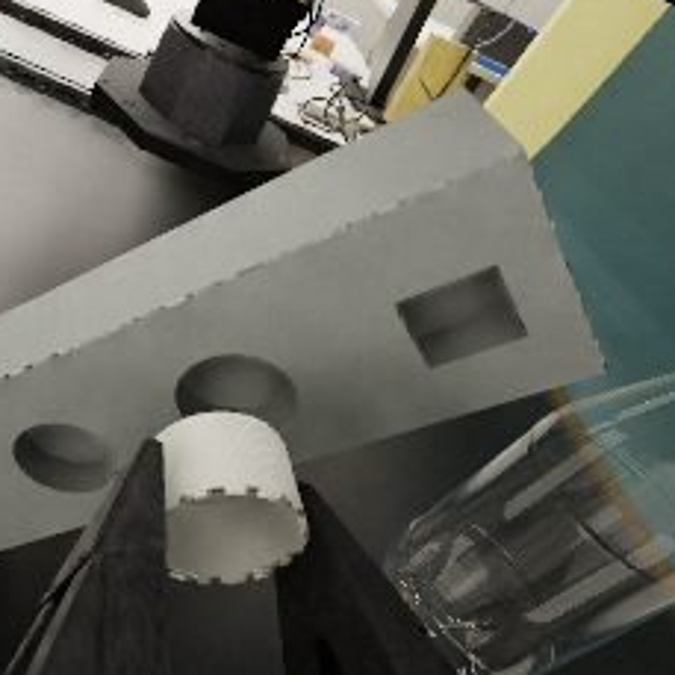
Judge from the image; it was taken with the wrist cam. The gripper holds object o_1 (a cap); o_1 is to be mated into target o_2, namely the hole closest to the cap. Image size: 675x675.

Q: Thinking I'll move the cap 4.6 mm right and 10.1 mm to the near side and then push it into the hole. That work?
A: Not yet. That move goes the wrong way. Tilt the cap's tail end 9° left, pivoting on its leading end. Shift the cap 4.6 mm right and 10.1 mm to the far side. Then slide it straight in.
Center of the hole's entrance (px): (235, 399)
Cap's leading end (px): (214, 457)
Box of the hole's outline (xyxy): [175, 354, 297, 440]
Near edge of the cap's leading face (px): (214, 408)
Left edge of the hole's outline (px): (174, 396)
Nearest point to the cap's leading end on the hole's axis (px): (235, 488)
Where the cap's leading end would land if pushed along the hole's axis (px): (217, 370)
